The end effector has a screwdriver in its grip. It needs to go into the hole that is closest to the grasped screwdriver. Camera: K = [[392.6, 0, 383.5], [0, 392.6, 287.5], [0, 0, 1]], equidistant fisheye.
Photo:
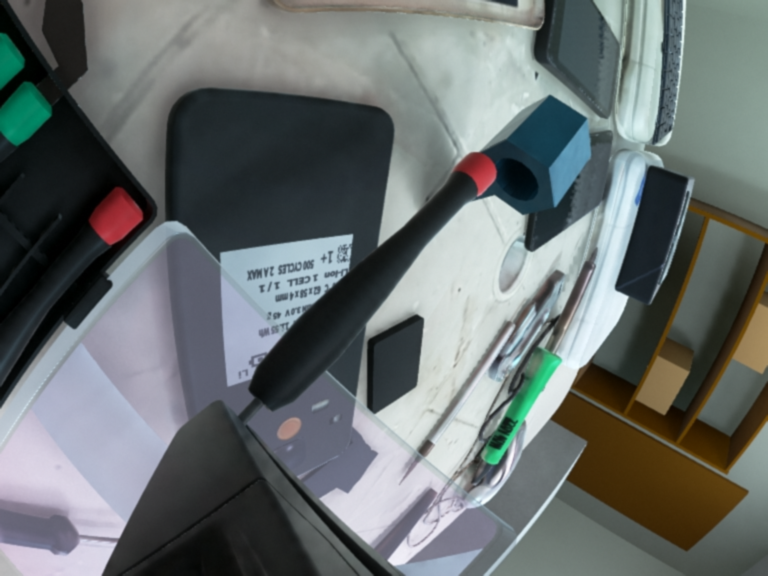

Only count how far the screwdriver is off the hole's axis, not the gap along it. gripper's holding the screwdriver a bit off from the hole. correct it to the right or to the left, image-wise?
to the right

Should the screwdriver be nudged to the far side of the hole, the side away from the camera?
Yes

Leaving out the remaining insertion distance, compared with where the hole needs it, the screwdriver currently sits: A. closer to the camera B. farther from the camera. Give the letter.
A

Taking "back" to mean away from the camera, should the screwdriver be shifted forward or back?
back

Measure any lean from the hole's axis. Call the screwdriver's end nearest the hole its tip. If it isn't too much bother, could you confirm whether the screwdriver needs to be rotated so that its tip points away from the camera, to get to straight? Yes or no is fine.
No
